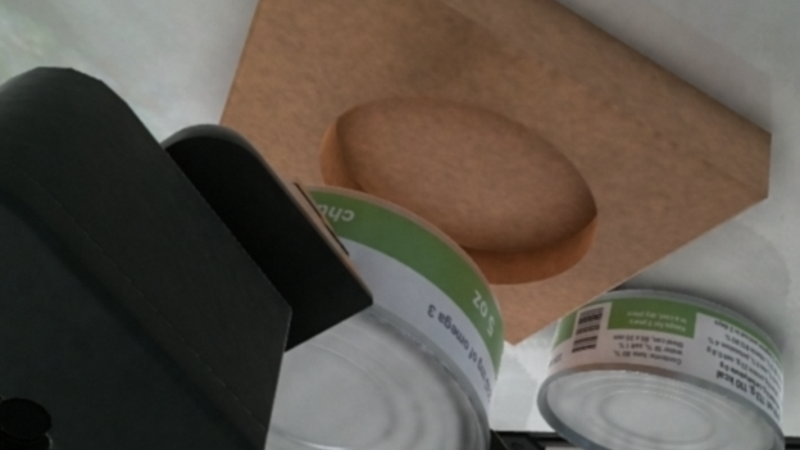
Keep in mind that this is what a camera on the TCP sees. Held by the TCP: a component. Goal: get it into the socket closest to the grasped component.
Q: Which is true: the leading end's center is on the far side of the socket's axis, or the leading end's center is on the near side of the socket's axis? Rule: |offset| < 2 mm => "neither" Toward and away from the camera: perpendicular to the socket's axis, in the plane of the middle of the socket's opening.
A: neither
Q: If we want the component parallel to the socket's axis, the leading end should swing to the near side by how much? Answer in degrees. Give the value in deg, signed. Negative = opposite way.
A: +14
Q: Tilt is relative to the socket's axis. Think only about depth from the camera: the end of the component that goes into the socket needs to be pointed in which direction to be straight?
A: Toward the camera
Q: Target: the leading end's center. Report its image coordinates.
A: [349, 305]
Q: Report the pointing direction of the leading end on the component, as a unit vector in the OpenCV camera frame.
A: [0.24, -0.62, 0.74]
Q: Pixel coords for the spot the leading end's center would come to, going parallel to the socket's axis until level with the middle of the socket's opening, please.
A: [403, 180]
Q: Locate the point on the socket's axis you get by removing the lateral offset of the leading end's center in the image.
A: [405, 328]
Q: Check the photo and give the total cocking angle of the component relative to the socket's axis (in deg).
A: 14
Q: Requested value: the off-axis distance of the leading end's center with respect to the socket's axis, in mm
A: 16.0
